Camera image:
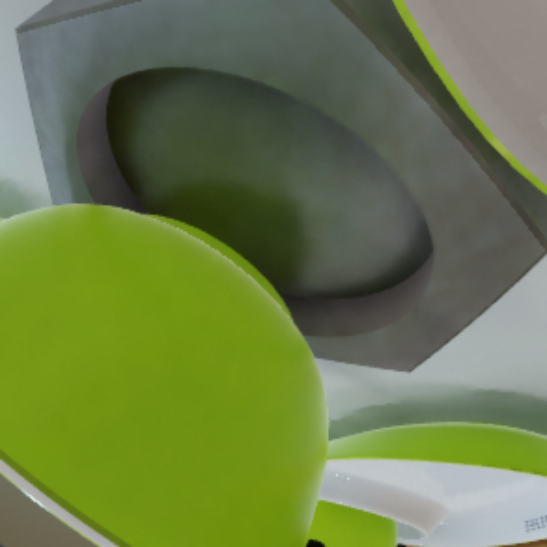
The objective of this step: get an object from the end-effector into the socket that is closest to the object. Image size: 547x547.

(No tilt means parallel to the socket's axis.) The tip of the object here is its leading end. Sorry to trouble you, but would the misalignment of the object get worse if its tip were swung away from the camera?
Yes

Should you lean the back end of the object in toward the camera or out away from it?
away

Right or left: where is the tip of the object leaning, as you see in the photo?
right

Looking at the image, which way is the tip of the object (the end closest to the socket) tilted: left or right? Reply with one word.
right

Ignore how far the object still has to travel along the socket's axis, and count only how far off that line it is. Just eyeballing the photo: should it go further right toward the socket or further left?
It should go further right.

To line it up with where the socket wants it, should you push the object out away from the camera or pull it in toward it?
Pull in

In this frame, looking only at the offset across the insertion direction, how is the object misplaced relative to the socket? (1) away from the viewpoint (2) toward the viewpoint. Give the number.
1

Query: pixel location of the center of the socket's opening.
(237, 232)

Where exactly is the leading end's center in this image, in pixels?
(193, 301)

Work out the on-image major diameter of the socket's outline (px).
385

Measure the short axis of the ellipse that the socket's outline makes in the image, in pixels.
224

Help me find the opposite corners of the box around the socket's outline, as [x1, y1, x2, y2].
[76, 67, 433, 336]

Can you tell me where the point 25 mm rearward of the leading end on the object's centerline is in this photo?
(140, 370)
